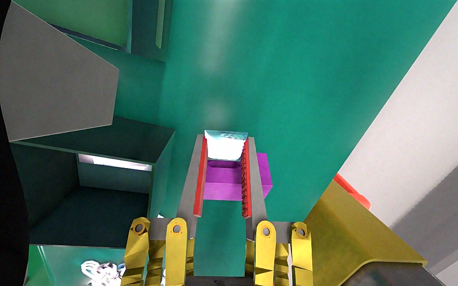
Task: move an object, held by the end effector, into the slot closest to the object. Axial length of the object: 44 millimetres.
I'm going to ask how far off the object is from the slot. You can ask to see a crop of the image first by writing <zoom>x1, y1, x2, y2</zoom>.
<zoom>170, 90, 270, 190</zoom>
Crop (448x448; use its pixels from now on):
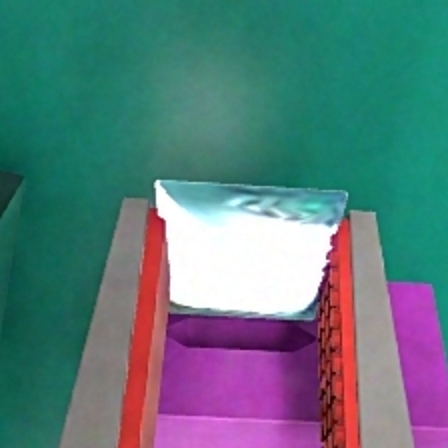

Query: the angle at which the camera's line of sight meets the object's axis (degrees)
29 deg

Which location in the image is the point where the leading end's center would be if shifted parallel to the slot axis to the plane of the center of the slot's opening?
(241, 319)

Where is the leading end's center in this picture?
(241, 315)

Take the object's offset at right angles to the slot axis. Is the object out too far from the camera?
Yes

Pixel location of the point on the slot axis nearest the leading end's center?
(240, 330)

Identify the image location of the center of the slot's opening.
(240, 334)

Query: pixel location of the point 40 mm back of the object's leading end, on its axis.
(251, 202)

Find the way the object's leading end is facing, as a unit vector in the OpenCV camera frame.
[-0.07, 0.58, 0.81]

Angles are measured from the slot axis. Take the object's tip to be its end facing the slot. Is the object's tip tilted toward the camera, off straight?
No.

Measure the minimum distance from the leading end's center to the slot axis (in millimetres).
4 mm
